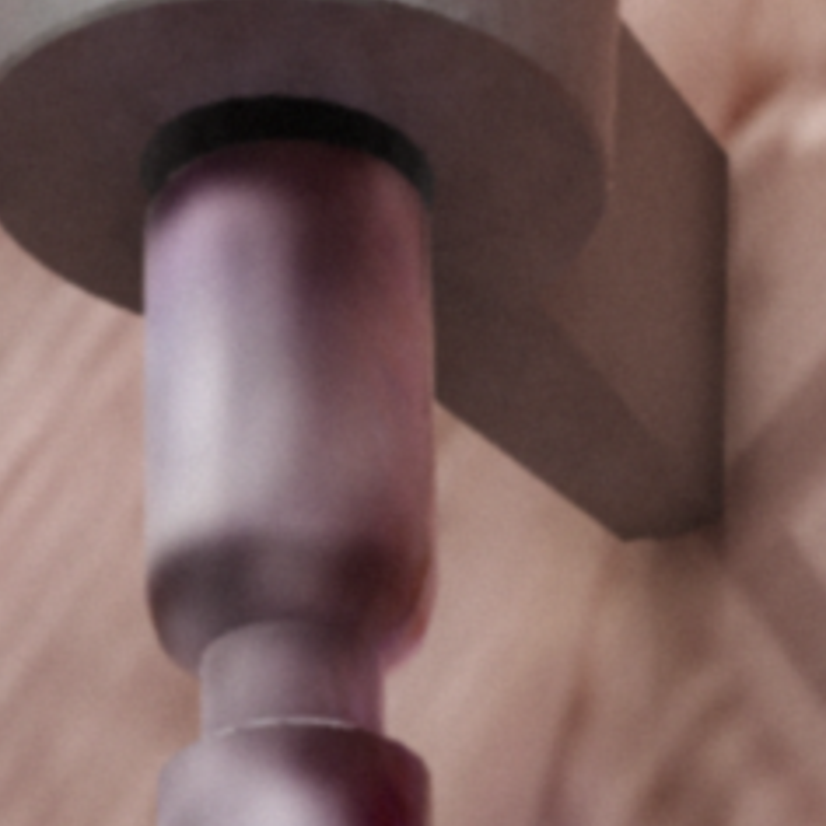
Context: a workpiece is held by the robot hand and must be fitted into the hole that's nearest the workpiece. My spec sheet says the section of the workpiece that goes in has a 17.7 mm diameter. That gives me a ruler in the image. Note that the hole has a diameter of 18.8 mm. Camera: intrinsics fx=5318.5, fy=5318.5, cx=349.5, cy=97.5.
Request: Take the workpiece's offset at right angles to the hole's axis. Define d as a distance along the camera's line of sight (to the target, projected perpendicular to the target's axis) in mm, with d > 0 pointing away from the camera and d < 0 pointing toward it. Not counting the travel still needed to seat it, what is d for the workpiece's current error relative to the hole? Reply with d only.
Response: -1.8
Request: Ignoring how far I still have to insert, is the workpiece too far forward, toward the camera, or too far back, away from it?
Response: It's too far forward.
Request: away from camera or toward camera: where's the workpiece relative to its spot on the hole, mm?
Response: toward camera, 1.8 mm
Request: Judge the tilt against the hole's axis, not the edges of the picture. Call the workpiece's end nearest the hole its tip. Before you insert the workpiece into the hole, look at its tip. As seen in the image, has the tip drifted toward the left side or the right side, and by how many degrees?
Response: The left side, 5 degrees
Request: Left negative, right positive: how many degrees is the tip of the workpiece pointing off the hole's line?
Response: -5°
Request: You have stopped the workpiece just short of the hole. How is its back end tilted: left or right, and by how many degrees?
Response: Right, 5°
